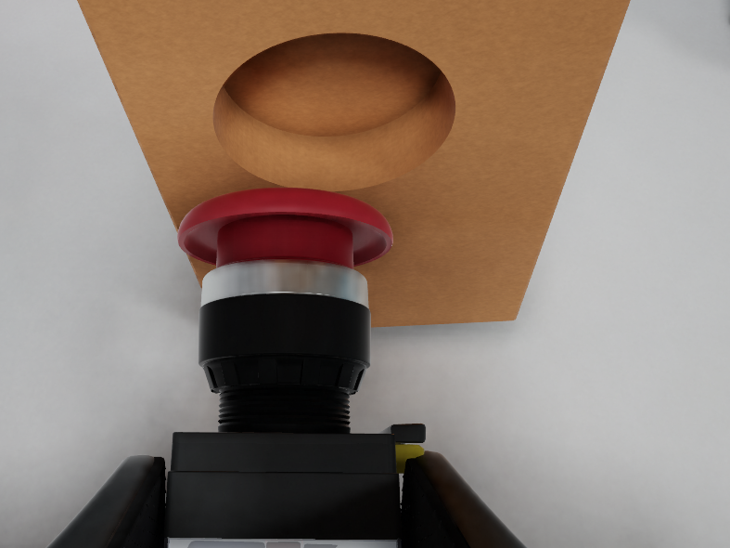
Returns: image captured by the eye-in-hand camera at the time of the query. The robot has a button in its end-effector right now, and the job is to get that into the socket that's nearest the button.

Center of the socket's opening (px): (333, 122)
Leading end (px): (285, 215)
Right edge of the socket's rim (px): (454, 119)
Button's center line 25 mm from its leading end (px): (283, 355)
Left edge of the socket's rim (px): (213, 126)
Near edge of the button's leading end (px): (280, 179)
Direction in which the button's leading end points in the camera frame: [0.01, -0.94, 0.35]
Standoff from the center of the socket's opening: 5.5 mm
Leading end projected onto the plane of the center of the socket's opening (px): (285, 190)
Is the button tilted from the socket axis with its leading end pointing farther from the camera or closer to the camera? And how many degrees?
14° closer
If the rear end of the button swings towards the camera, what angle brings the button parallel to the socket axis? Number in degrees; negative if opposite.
14
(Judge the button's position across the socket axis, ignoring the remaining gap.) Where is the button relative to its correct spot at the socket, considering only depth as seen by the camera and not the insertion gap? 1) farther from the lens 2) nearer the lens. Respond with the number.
1
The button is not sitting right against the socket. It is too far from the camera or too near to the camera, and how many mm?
Too far from the camera, by 18.9 mm.
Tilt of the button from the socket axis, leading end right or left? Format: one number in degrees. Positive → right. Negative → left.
1
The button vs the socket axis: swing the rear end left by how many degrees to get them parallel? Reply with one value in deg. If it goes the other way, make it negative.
-1
